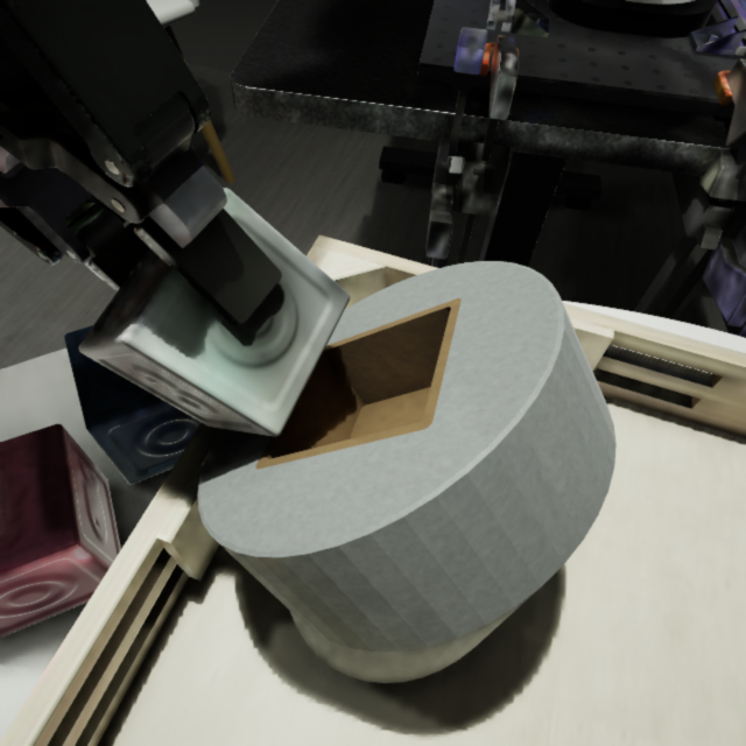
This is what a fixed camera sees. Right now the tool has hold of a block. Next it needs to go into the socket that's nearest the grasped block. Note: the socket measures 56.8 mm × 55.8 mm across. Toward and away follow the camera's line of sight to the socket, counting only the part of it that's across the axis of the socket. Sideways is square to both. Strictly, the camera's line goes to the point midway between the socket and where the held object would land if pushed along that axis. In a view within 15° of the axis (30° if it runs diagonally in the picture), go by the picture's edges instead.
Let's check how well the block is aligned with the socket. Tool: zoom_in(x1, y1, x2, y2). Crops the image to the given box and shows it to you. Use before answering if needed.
zoom_in(50, 160, 490, 600)
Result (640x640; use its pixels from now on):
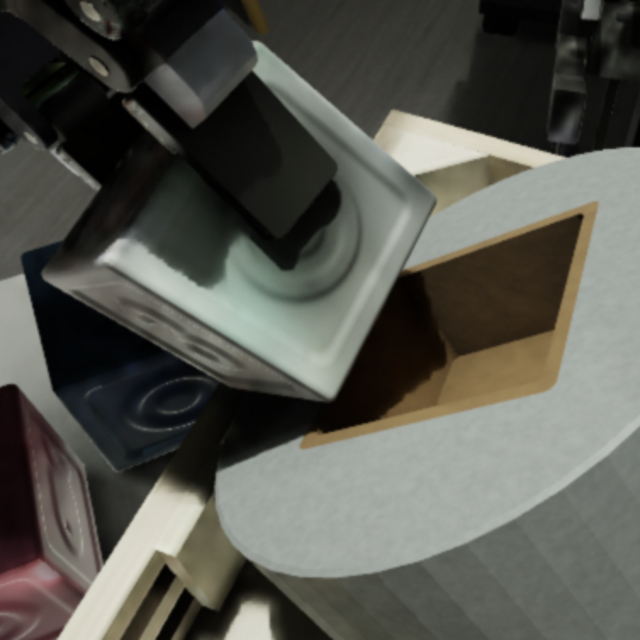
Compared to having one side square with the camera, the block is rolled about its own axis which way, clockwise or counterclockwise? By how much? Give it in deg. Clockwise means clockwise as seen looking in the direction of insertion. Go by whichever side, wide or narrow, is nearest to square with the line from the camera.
Counterclockwise, 18°
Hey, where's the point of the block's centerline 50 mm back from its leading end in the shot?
[154, 174]
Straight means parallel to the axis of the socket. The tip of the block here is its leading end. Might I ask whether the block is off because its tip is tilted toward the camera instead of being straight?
No
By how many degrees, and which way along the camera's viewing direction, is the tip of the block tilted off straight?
5° away from the camera
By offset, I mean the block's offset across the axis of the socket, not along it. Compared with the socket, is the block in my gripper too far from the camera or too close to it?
It's too far from the camera.
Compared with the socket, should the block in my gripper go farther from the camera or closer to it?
It should go closer to the camera.
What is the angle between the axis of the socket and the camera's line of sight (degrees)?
63°
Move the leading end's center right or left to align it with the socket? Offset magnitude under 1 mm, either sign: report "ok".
Right
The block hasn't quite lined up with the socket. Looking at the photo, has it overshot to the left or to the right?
It has overshot to the left.
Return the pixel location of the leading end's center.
[332, 299]
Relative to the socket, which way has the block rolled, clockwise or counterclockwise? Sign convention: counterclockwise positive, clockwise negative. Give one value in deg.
-24
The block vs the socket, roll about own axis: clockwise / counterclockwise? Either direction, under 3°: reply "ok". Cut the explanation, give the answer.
Clockwise
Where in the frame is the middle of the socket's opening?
[455, 319]
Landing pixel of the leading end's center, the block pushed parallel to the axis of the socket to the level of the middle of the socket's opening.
[356, 330]
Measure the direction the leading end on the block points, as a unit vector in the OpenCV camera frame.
[0.67, 0.53, 0.53]
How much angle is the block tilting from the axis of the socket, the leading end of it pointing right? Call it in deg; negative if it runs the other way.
15
